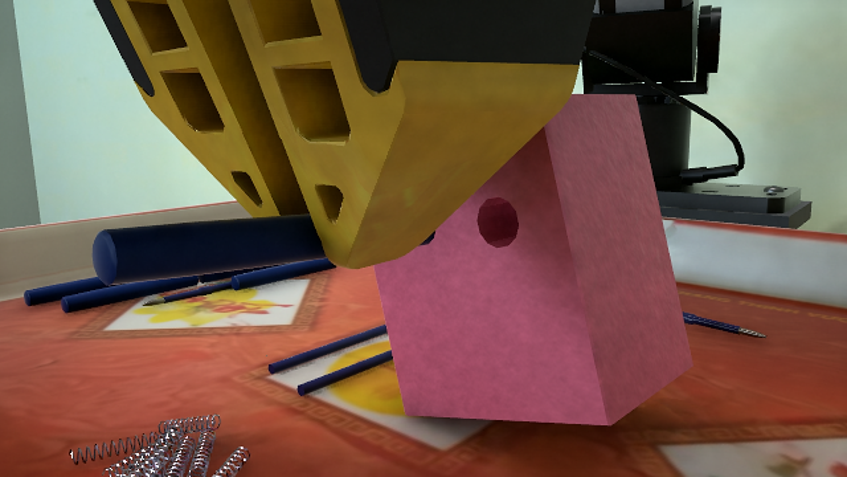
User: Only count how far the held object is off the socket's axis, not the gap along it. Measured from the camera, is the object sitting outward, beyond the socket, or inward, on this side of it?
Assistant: Inward

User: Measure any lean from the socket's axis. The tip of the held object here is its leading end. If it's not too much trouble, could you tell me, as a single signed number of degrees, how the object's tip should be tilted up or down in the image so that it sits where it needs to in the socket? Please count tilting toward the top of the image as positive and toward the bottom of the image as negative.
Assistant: +4°

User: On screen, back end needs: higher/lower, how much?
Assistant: Lower, 4°

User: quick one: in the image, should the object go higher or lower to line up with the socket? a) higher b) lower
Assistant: b
